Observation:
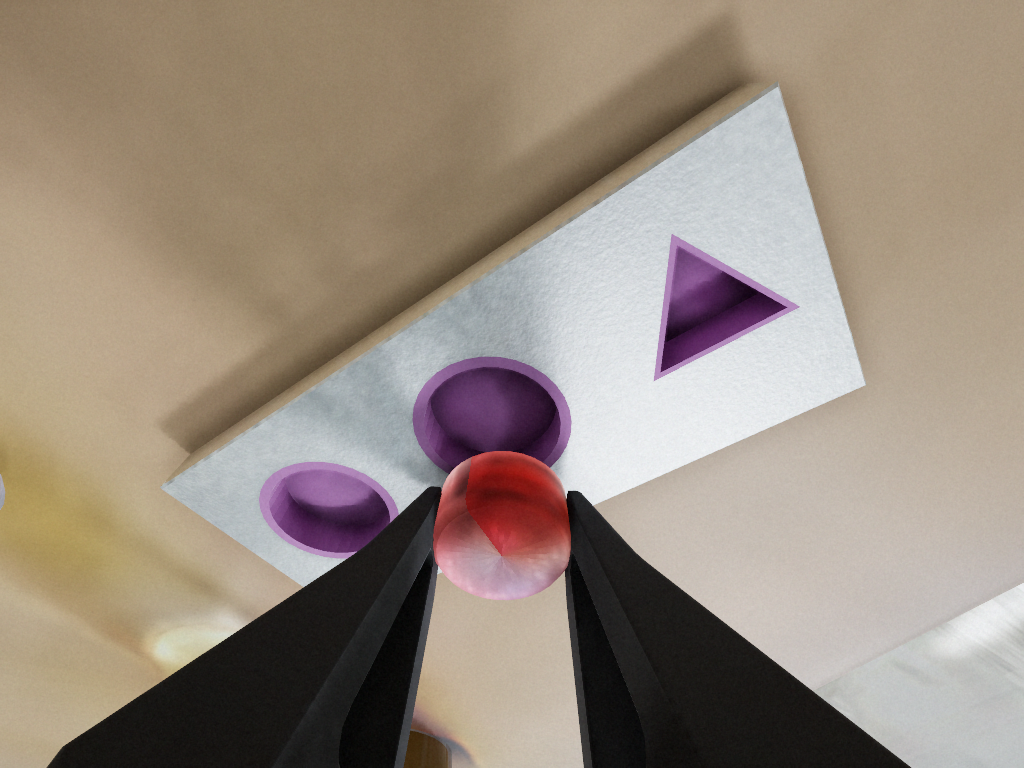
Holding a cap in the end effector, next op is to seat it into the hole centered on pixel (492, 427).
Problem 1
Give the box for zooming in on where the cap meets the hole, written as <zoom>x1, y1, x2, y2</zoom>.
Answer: <zoom>410, 280, 720, 590</zoom>
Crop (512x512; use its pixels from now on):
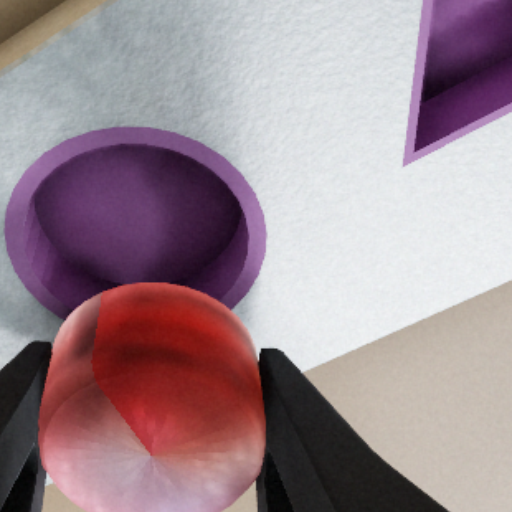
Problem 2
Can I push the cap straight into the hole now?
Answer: Not yet. Tilt the cap's back end 4° away from the camera, pivoting on its leading end. Shift the cap 3.5 mm left and 20.5 mm towards the camera. Then guide it straight in.
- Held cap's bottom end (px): (155, 368)
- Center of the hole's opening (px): (136, 243)
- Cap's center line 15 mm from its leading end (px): (153, 443)
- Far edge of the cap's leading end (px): (151, 443)
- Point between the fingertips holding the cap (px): (155, 377)
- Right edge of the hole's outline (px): (250, 246)
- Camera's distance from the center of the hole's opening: 11.0 cm
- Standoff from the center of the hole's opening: 4.8 mm
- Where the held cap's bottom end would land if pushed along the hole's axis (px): (155, 346)
